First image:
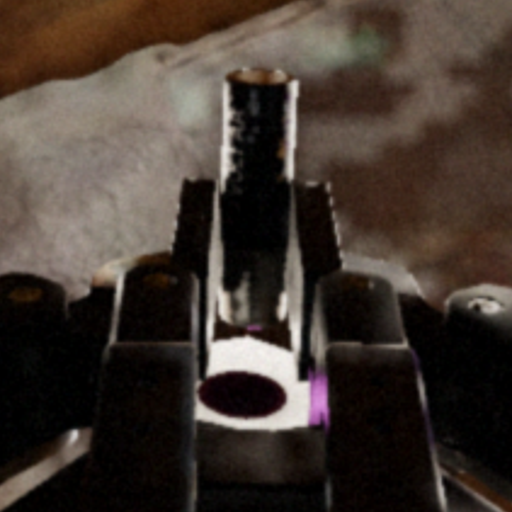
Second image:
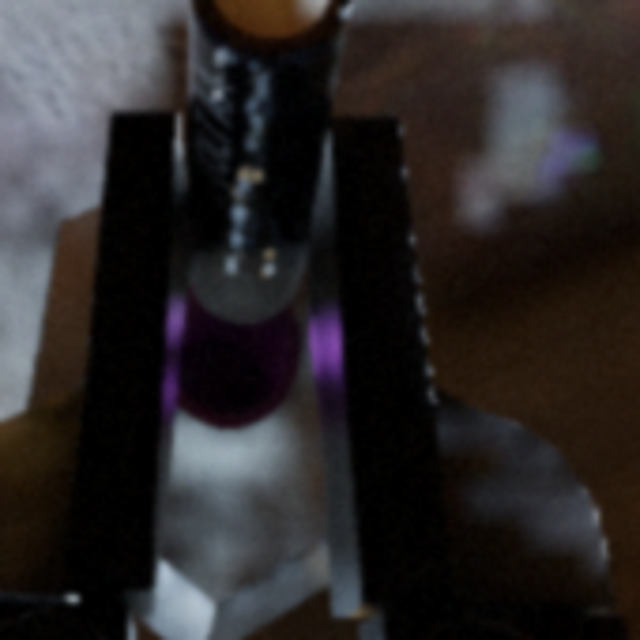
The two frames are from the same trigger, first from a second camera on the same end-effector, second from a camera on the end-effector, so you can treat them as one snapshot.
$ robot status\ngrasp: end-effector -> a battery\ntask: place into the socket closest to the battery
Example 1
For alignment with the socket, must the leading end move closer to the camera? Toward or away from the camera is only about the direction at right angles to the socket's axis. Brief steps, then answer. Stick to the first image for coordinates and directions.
The first image: leading end at (251, 319), socket at (242, 394)
The second image: leading end at (243, 264), socket at (226, 340)
Let g be the gap along the axis, d the offset away from the first image's camera, and s the offset to the right in the first image
s ≈ 0.4 mm
In the first image it looks 15.0 mm out along the axis: 0.86 g + 0.51 d = 15.0
In the second image it looks 7.8 mm out along the axis: 0.37 g + 0.92 d + 0.15 s = 7.8
Solving: g = 16.4 mm, d = 1.8 mm
So: Yes
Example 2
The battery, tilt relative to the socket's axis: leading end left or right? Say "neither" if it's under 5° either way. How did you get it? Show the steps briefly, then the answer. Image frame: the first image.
Leading end at (251, 319)
30 mm back along its center line: (262, 176)
If it were straight, that would be at (264, 175)
The difference has a component of 2.3 px left
At about 5.36 px/mm, that's 2.3 / 5.36 = 0.4 mm
Its back end leans asin(0.4 / 30) = 1° that way, so its leading end points right
So: neither
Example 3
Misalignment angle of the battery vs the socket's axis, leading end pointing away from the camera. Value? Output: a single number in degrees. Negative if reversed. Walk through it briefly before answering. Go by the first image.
Leading end at (251, 319)
30 mm back along its center line: (262, 176)
If it were straight, that would be at (264, 175)
The difference has a component of 0.8 px closer to the camera
At about 1.66 px/mm, that's 0.8 / 1.66 = 0.5 mm
Its back end leans asin(0.5 / 30) = 1° that way, so its leading end points farther from the camera
So: 1
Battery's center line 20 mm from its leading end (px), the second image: (259, 175)
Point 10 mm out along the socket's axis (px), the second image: (233, 305)
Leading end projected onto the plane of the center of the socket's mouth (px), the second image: (230, 326)
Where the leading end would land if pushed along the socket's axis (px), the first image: (244, 390)
